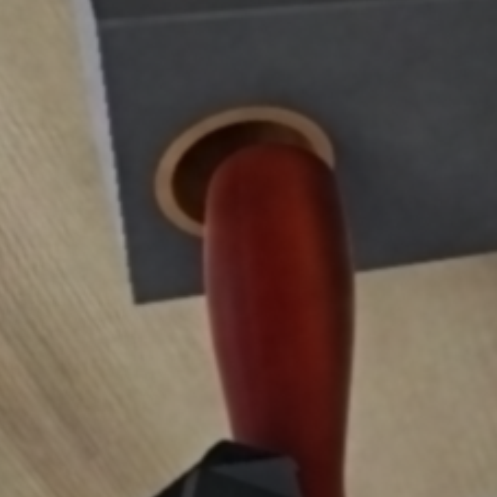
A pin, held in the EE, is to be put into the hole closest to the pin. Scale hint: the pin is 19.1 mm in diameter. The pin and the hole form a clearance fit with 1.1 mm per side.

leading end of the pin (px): [274, 193]
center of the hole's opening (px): [246, 178]
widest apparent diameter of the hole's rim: 150 px
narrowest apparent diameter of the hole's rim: 106 px
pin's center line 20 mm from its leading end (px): [281, 304]
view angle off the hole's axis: 48.3 degrees
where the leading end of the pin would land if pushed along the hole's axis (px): [262, 154]
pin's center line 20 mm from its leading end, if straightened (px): [312, 313]
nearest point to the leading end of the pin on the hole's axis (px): [258, 217]
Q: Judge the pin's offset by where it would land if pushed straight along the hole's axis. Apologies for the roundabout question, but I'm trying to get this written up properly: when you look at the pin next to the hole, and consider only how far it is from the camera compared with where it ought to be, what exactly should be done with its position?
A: Move it farther from the camera
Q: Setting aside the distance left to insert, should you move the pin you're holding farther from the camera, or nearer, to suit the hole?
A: Farther
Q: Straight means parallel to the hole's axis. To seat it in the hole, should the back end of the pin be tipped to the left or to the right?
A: right
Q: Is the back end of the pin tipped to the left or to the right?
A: left
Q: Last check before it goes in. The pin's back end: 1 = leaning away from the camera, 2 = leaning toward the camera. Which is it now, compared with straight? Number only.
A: 2
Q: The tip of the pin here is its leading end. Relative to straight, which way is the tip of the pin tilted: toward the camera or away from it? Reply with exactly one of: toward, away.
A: away
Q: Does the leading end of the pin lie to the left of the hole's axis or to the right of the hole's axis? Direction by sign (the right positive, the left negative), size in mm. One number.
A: 3
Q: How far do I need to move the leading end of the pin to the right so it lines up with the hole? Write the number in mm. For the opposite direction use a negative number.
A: -3
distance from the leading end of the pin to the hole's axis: 5 mm
